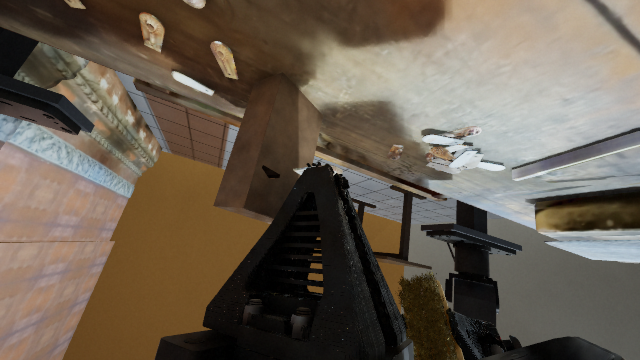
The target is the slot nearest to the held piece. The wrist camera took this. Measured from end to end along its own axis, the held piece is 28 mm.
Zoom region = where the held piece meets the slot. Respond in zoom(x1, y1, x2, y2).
zoom(210, 100, 340, 230)
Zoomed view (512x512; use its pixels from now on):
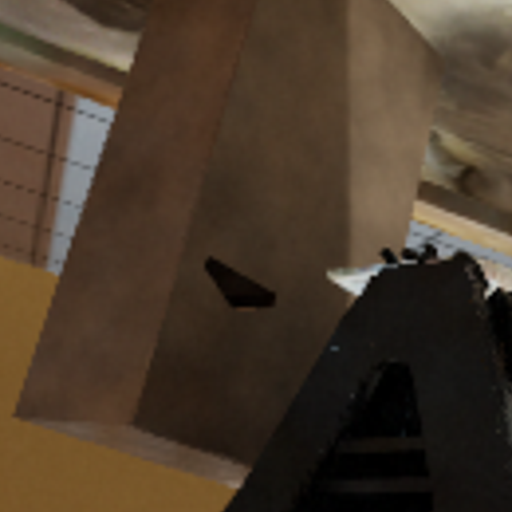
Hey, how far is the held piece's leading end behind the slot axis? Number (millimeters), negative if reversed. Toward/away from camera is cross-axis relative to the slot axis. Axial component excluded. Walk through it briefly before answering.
Leading end at x=344, y=285, slot at x=239, y=291
Gap along the axis ≈ 12.5 mm
Pushed straight in, it lands at x=280, y=288
Its miss has a component of 41.6 px away from the viewer
Scale that way ≈ 4.85 px/mm
Offset = 41.6 / 4.85 = 8.6 mm
Final answer: 8.6
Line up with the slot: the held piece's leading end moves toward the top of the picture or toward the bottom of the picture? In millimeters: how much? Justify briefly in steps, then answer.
Leading end at x=344, y=285, slot at x=239, y=291
Gap along the axis ≈ 12.5 mm
Pushed straight in, it lands at x=280, y=288
Its miss has a component of 1.5 px toward the top of the picture
Scale that way ≈ 6.81 px/mm
Offset = 1.5 / 6.81 = 0.2 mm
Final answer: down, 0.2 mm
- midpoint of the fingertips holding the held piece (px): x=449, y=280
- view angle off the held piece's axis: 51°
